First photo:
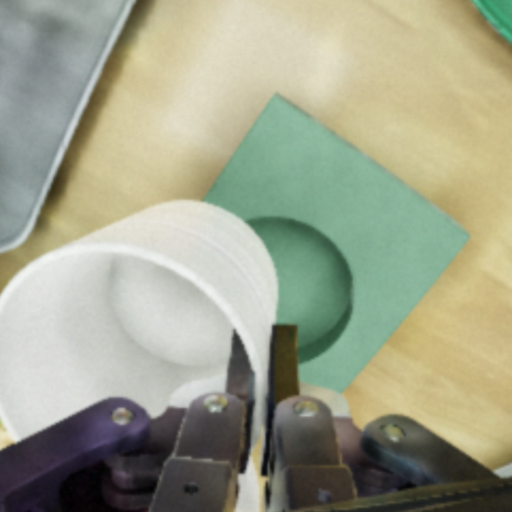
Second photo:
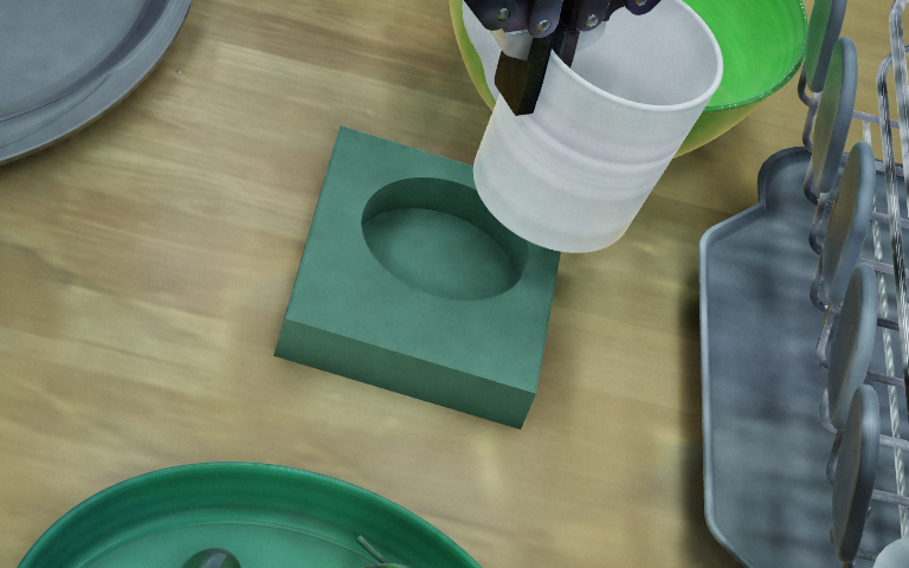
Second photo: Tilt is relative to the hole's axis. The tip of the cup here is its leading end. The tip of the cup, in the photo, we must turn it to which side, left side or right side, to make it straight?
right
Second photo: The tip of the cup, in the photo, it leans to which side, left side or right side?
left
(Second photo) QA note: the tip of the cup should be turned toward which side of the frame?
Right
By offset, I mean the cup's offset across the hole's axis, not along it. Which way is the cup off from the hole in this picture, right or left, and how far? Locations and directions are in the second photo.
Right, 32.0 mm
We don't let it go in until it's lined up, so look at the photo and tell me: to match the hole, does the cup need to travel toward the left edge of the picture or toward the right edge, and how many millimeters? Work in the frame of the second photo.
Toward the left edge, 32.0 mm
